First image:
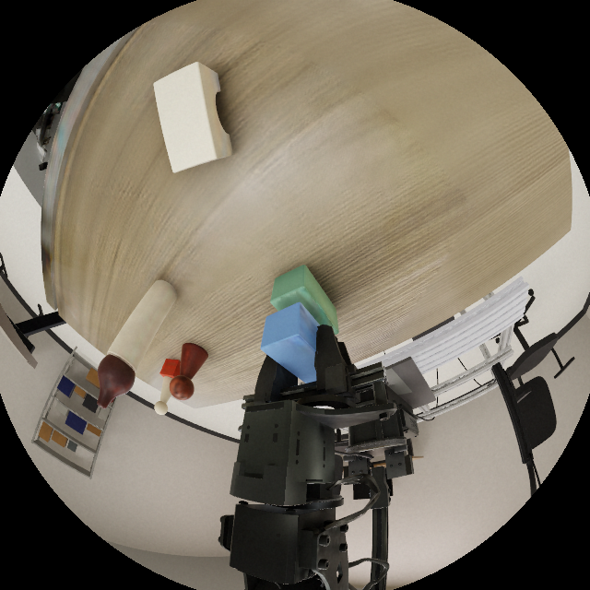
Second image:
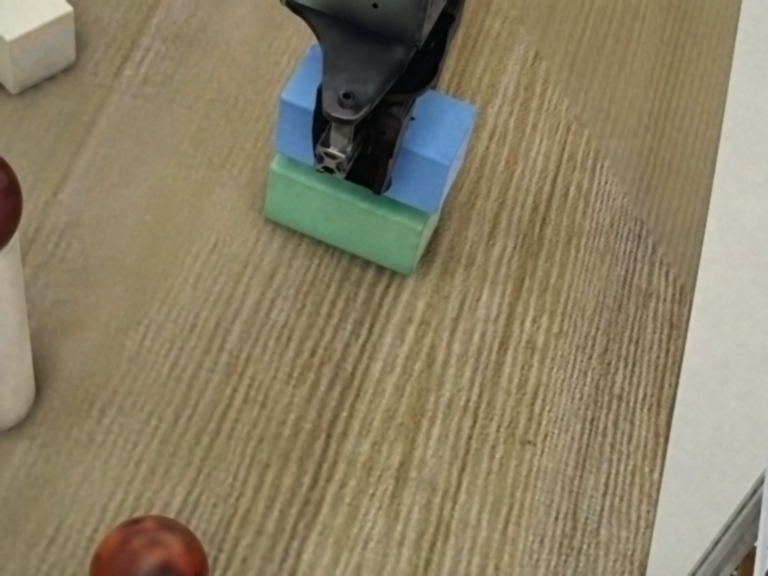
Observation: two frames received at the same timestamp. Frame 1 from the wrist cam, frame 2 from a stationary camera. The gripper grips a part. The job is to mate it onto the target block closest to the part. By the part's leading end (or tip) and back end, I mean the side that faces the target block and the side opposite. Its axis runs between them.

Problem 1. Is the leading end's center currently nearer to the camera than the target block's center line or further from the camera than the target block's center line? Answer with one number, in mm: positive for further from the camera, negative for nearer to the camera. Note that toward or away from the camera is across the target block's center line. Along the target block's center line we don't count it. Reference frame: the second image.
-3.4
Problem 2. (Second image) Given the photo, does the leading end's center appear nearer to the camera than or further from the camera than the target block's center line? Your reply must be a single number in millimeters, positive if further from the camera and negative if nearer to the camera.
-3.4
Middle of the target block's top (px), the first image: (306, 319)
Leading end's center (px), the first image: (305, 333)
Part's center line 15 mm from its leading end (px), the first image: (305, 350)
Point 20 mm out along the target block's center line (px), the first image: (306, 339)
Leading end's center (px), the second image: (368, 156)
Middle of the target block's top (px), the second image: (360, 167)
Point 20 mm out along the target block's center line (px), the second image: (367, 130)
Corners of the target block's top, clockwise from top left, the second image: (299, 111), (451, 168), (423, 226), (267, 166)
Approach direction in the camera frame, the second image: [-0.14, 0.58, 0.81]
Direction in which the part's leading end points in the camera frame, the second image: [-0.14, 0.57, 0.81]
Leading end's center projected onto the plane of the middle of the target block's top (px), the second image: (364, 176)
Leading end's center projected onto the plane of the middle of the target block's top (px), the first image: (305, 322)
